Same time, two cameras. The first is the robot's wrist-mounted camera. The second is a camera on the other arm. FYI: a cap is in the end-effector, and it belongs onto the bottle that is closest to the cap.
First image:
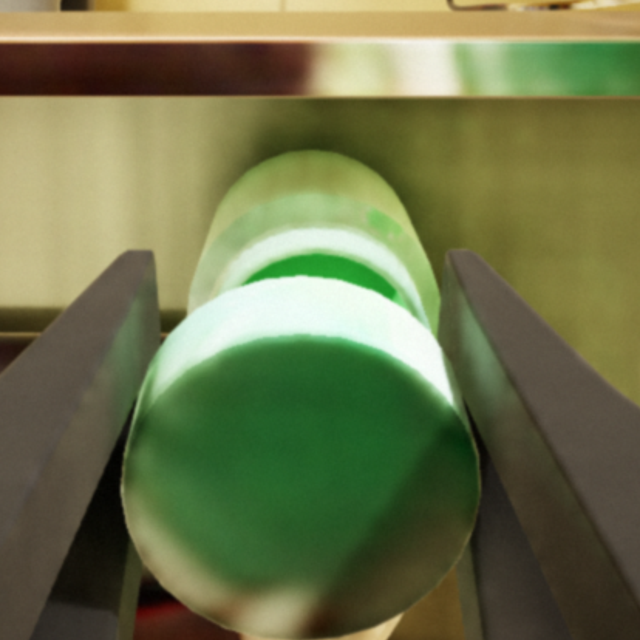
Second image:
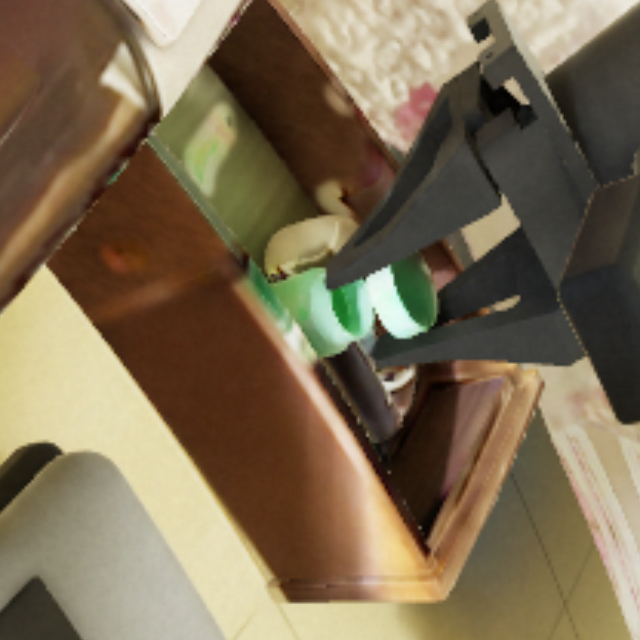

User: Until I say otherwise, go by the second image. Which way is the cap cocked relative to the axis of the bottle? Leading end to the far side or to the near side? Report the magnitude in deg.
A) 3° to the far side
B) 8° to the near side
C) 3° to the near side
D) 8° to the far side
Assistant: B
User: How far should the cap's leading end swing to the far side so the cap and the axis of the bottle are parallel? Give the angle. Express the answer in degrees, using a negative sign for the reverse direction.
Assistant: 8
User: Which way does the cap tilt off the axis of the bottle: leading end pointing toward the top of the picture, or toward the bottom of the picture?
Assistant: Down
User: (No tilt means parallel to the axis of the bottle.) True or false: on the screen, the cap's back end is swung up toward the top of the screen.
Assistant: True
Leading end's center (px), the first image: (300, 422)
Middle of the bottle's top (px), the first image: (316, 356)
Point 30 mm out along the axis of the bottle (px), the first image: (322, 483)
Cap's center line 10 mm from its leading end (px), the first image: (301, 489)
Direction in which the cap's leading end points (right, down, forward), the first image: [-0.01, -0.28, 0.96]
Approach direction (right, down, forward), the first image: [0.00, -0.12, 0.99]
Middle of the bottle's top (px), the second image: (352, 302)
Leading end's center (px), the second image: (390, 294)
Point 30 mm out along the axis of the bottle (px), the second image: (414, 281)
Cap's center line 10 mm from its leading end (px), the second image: (413, 284)
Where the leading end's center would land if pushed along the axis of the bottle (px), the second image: (355, 306)
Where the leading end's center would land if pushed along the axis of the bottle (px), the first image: (299, 356)
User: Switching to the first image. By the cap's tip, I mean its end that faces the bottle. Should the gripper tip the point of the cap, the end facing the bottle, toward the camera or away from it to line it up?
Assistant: Away from it
